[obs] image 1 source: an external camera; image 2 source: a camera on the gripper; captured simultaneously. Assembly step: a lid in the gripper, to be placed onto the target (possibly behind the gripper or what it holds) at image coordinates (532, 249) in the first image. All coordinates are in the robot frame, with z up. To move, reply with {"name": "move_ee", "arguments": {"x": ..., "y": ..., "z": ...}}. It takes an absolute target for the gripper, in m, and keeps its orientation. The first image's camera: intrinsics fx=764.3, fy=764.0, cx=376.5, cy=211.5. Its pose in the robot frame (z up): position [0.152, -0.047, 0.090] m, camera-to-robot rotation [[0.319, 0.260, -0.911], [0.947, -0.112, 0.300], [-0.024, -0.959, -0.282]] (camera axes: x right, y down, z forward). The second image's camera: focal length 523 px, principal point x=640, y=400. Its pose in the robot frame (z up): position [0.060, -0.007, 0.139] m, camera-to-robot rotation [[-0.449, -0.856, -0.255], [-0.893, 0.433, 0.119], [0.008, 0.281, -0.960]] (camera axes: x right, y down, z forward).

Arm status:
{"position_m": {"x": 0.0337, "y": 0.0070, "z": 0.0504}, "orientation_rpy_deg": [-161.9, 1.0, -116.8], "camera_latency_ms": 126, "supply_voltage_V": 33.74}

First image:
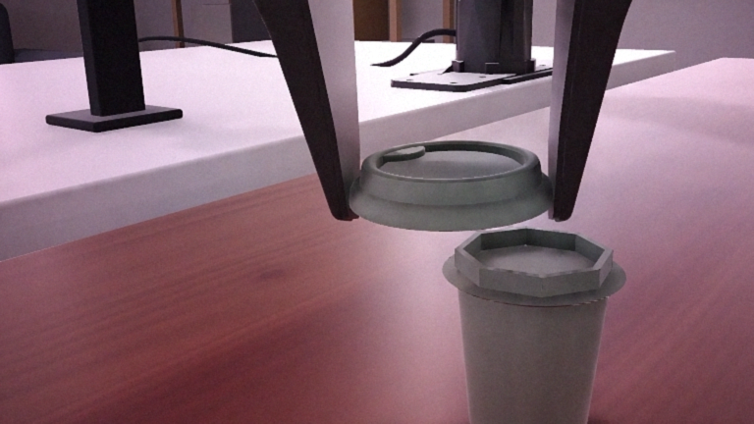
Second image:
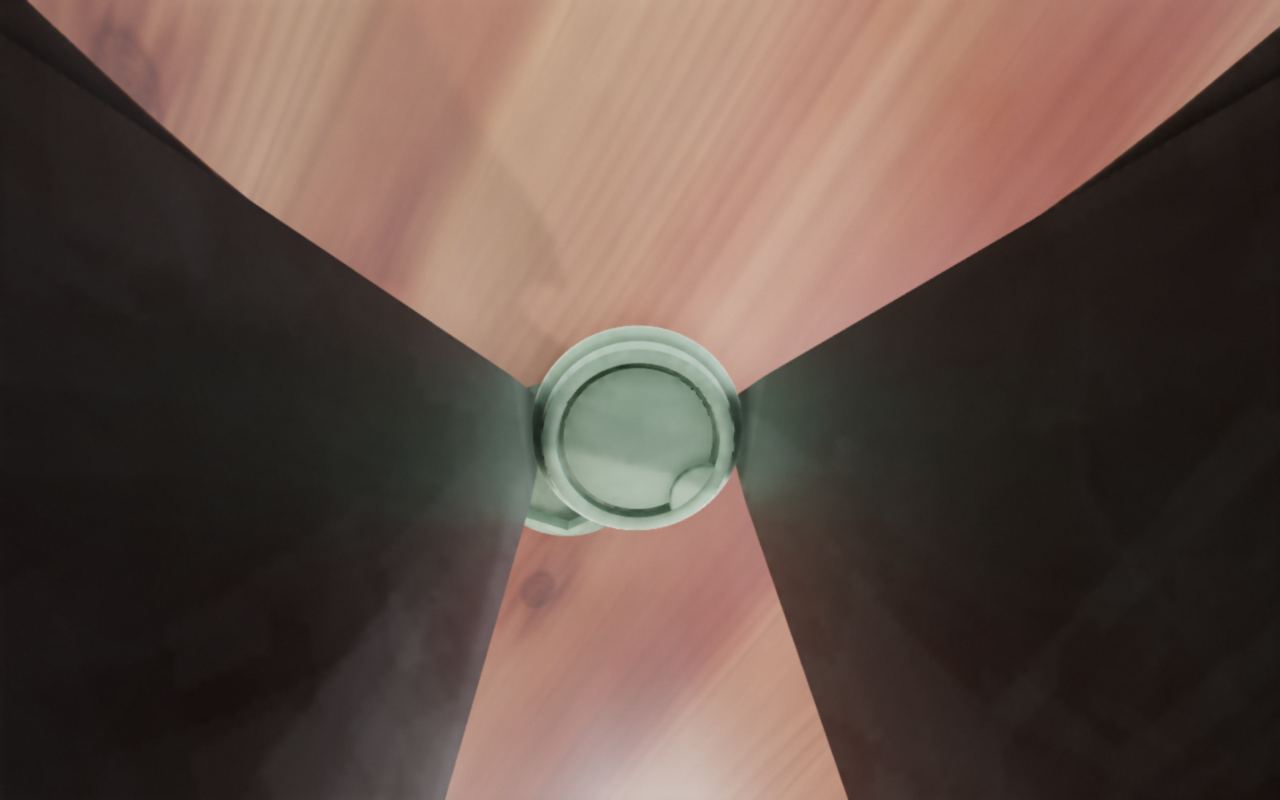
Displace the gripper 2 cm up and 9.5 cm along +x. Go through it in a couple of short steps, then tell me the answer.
Now at {"x": 0.0337, "y": 0.0070, "z": 0.0504}
Move by {"x": 0.0950, "y": 0.0000, "z": 0.0200}
x: 0.0337 + 0.0950 = 0.1287
y: 0.0070 + 0.0000 = 0.0070
z: 0.0504 + 0.0200 = 0.0704
Final answer: {"name": "move_ee", "arguments": {"x": 0.1287, "y": 0.0070, "z": 0.0704}}
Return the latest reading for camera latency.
126 ms
